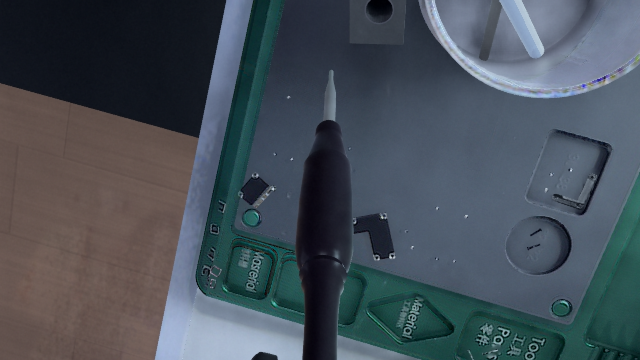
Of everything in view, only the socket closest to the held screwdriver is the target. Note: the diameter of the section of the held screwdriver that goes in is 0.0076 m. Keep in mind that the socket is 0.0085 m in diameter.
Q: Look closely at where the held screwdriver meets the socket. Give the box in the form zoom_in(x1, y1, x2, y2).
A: zoom_in(270, 0, 470, 200)
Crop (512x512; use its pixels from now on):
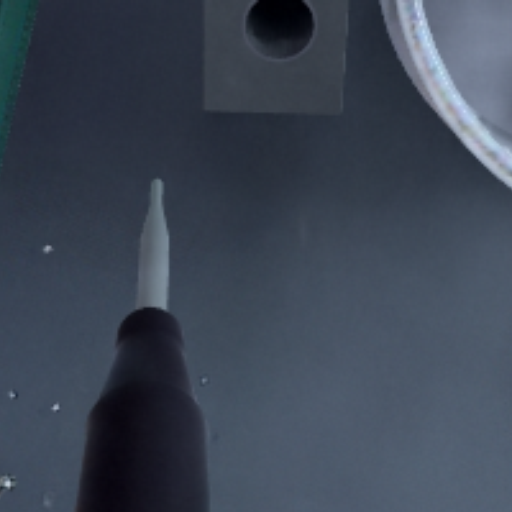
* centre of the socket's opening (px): [279, 25]
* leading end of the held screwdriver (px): [157, 179]
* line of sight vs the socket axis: 21 deg
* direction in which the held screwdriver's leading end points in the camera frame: [0.03, -0.62, 0.78]
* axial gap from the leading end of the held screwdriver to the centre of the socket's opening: 11.0 mm
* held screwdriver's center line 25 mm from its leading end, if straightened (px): [134, 279]
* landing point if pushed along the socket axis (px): [165, 141]
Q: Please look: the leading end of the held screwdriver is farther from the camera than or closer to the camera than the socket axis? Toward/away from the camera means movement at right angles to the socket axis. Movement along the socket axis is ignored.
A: farther
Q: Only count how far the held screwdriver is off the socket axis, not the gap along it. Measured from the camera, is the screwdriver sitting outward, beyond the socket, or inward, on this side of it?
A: Outward
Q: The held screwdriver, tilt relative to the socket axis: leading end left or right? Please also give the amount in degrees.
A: 5 deg left
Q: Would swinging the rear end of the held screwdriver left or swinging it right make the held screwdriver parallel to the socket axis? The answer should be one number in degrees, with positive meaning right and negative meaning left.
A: -5
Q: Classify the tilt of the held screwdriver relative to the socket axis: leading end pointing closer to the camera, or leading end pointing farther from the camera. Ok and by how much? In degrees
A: 1 deg closer
